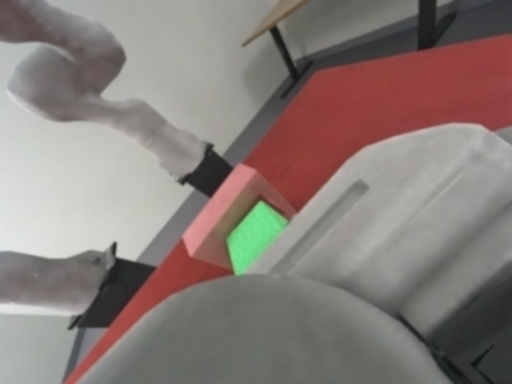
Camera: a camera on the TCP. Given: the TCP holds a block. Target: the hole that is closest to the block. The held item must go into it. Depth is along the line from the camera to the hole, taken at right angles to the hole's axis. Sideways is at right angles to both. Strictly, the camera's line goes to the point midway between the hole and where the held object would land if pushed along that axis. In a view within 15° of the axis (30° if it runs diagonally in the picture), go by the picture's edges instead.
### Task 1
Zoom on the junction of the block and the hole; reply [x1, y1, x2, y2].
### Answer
[210, 190, 320, 300]
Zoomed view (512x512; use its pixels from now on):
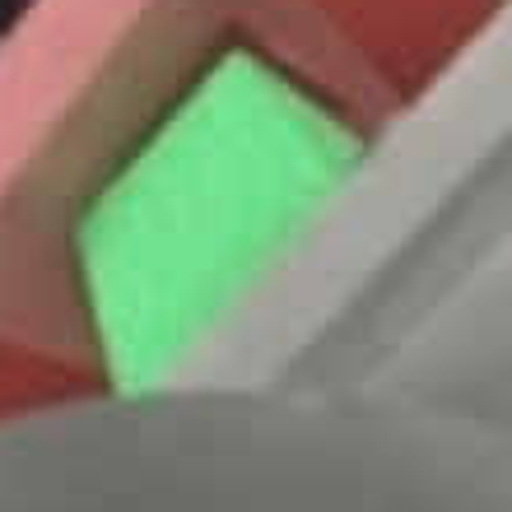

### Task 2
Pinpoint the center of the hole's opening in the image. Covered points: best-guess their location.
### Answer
(238, 145)

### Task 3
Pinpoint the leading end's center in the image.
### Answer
(236, 191)

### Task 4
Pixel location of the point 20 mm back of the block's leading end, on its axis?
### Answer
(266, 243)

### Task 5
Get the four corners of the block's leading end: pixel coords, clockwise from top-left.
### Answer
(236, 46), (381, 160), (237, 314), (74, 226)

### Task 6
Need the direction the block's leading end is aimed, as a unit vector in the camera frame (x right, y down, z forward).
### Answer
[-0.31, -0.38, 0.87]

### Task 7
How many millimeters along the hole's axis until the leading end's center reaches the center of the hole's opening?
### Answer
11 mm

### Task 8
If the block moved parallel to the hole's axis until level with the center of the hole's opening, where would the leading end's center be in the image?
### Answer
(213, 170)

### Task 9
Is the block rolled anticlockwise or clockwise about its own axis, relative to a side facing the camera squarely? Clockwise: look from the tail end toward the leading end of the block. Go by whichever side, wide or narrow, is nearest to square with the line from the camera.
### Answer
anticlockwise

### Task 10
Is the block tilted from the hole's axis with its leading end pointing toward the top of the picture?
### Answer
yes

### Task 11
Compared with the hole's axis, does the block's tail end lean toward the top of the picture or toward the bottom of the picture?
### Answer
down

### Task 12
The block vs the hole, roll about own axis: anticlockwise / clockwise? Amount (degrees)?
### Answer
anticlockwise, 2 deg

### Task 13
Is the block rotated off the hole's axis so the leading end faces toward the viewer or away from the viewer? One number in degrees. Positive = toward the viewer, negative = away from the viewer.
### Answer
-9

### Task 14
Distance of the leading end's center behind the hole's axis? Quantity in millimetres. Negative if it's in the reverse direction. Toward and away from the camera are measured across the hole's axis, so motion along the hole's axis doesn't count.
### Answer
-2
